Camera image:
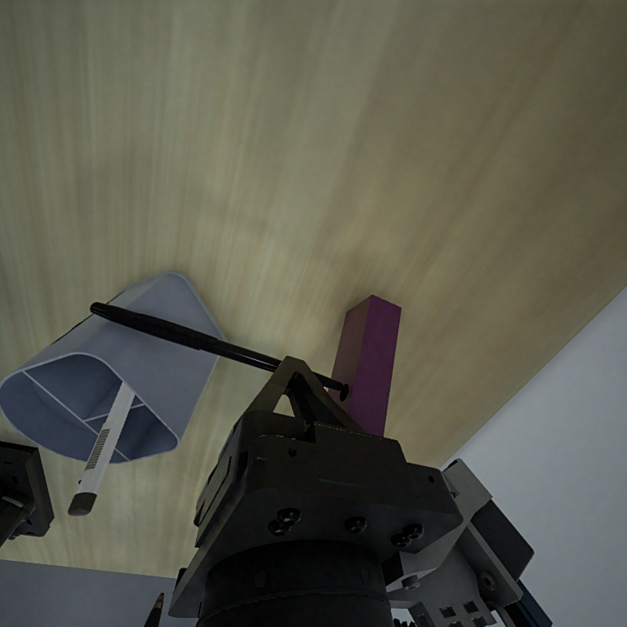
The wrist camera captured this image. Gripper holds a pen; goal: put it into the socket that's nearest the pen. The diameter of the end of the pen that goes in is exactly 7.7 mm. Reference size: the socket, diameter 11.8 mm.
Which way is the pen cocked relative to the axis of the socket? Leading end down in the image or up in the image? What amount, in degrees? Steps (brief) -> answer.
Leading end at (342, 387)
50 mm back along its center line: (271, 364)
If it were straight, that would be at (271, 362)
The difference has a component of 1.8 px down in the image
At about 1.65 px/mm, that's 1.8 / 1.65 = 1.1 mm
Its back end leans asin(1.1 / 50) = 1° that way, so its leading end points up in the image
Answer: up, 1°

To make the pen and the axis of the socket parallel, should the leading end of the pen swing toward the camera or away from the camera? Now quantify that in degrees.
0°

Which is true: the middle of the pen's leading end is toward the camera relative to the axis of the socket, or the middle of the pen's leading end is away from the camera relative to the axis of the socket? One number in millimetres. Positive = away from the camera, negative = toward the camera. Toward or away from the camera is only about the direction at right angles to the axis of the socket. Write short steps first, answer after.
Leading end at (342, 387), socket at (344, 392)
Gap along the axis ≈ 1.5 mm
Pushed straight in, it lands at (344, 388)
Its miss has a component of 1.0 px away from the camera
Scale that way ≈ 0.64 px/mm
Offset = 1.0 / 0.64 = 1.6 mm
Answer: 1.6

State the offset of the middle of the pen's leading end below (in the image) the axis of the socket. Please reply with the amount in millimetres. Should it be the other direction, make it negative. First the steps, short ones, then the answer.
Leading end at (342, 387), socket at (344, 392)
Gap along the axis ≈ 1.5 mm
Pushed straight in, it lands at (344, 388)
Its miss has a component of 4.4 px up in the image
Scale that way ≈ 1.56 px/mm
Offset = 4.4 / 1.56 = 2.8 mm
Answer: -2.8

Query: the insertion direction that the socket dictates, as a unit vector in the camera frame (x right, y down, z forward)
[0.90, 0.37, 0.23]

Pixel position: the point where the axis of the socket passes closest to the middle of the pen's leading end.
(342, 391)

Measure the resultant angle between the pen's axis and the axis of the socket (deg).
1°
